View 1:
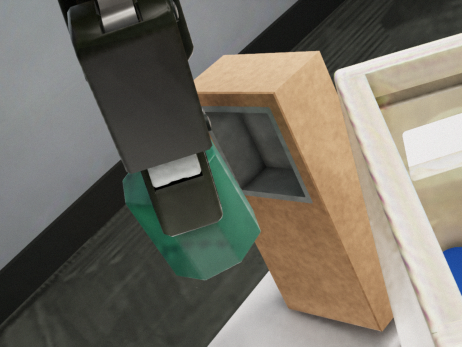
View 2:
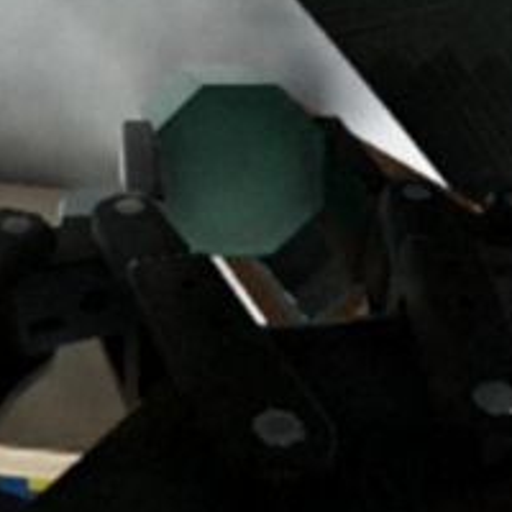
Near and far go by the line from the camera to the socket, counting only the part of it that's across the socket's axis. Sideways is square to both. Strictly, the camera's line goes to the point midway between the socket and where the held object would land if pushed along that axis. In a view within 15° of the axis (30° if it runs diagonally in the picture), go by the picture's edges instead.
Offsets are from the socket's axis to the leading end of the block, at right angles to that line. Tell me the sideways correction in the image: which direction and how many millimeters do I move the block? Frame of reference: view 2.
Right, 6.0 mm
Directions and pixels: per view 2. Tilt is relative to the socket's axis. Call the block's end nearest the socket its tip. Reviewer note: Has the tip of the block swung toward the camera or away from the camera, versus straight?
The tip has swung 7° toward the camera.
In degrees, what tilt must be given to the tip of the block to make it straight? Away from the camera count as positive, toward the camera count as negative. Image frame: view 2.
+7°
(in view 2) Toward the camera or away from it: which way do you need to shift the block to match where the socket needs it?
Away
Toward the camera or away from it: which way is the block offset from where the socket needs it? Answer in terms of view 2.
Toward
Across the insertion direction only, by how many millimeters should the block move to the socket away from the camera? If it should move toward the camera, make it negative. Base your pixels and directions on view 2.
+10.2 mm
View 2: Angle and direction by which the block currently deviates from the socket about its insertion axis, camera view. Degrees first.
3° clockwise
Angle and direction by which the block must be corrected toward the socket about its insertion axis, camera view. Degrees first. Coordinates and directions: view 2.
3° counterclockwise
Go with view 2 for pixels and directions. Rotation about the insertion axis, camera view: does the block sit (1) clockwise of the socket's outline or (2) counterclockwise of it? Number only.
1
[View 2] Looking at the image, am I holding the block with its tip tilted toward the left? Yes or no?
No
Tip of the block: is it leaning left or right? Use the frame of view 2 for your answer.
Right.
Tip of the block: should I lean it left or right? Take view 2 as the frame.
Left.
